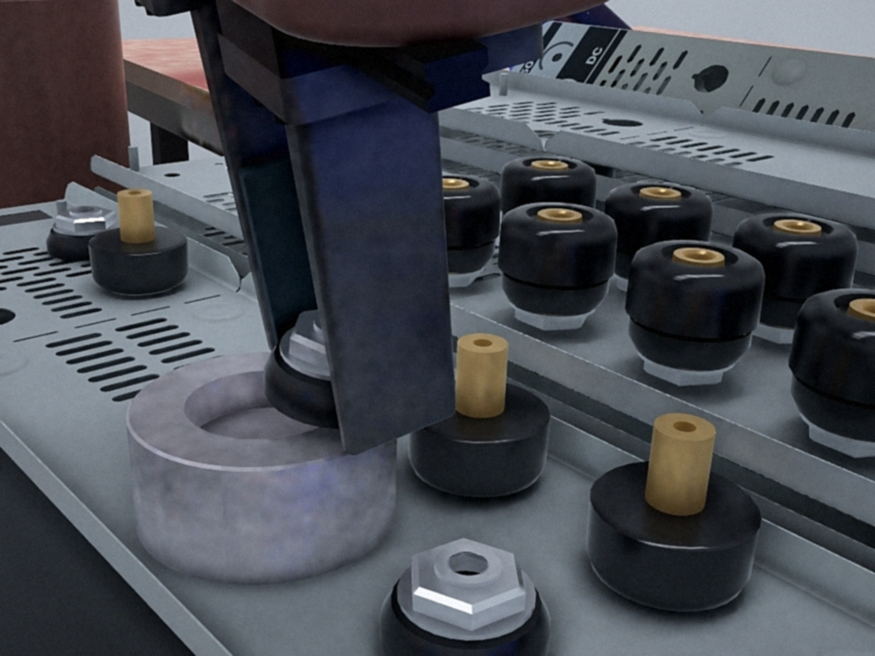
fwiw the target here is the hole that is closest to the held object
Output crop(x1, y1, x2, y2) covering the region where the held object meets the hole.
crop(90, 146, 600, 656)
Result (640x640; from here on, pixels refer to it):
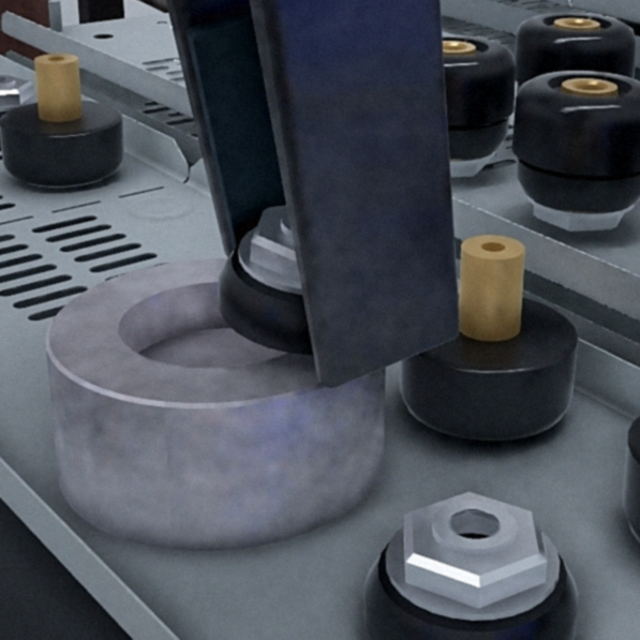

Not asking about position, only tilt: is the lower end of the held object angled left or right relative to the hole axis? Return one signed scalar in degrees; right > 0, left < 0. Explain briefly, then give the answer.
Lower end at [312, 303]
10 mm back along its center line: [316, 248]
If it were straight, that would be at [312, 245]
The difference has a component of 3.8 px right
At about 6.42 px/mm, that's 3.8 / 6.42 = 0.6 mm
Its tail end leans asin(0.6 / 10) = 3° that way, so its lower end points left
Answer: -3

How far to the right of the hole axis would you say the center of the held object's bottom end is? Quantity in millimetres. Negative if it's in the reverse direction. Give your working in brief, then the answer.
Lower end at [312, 303], hole at [219, 321]
Gap along the axis ≈ 4.9 mm
Pushed straight in, it lands at [312, 331]
Its miss has a component of 93.1 px right
Scale that way ≈ 6.23 px/mm
Offset = 93.1 / 6.23 = 14.9 mm
Answer: 14.9

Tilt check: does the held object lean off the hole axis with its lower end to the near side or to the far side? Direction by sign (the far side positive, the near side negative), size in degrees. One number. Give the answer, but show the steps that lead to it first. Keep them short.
Lower end at [312, 303]
10 mm back along its center line: [316, 248]
If it were straight, that would be at [312, 245]
The difference has a component of 2.7 px to the near side
At about 2.46 px/mm, that's 2.7 / 2.46 = 1.1 mm
Its tail end leans asin(1.1 / 10) = 6° that way, so its lower end points to the far side
Answer: 6

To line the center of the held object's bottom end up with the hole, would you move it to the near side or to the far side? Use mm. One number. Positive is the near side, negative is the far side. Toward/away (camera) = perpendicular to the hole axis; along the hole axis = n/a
-4.6

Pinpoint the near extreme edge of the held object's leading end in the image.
[316, 355]

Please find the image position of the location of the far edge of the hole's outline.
[221, 281]

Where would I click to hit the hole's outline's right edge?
[318, 318]

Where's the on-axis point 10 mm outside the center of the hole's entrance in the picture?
[217, 265]

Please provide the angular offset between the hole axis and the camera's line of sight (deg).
64°

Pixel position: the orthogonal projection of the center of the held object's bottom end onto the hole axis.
[218, 294]
